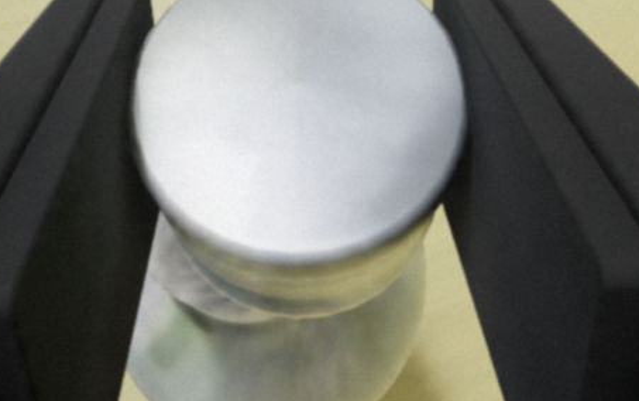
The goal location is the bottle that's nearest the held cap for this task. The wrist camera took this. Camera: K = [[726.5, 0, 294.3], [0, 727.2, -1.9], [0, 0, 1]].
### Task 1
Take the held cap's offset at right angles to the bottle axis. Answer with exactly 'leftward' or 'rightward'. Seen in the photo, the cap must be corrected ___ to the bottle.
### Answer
leftward
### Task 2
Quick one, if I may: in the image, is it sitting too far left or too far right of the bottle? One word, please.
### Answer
right
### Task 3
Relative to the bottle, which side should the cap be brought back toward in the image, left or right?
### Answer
Left
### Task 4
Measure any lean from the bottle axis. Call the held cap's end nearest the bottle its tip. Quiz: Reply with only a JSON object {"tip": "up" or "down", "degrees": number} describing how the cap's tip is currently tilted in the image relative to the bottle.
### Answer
{"tip": "down", "degrees": 6}
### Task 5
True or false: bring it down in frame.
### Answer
False
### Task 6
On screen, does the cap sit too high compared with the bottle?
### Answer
No
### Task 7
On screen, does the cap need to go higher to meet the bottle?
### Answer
Yes
